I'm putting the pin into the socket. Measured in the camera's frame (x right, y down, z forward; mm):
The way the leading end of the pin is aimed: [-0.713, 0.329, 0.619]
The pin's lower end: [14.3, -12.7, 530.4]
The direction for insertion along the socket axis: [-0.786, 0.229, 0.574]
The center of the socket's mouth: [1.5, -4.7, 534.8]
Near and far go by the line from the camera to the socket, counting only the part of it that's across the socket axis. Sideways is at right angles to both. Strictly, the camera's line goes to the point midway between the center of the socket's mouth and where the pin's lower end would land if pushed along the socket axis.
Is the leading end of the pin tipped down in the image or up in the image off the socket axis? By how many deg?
down, 6.7°
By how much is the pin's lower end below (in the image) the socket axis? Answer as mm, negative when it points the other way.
-4
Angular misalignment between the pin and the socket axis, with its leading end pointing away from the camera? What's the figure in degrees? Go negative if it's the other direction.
3.4
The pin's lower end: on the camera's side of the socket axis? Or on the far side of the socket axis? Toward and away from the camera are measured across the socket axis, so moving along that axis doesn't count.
far side
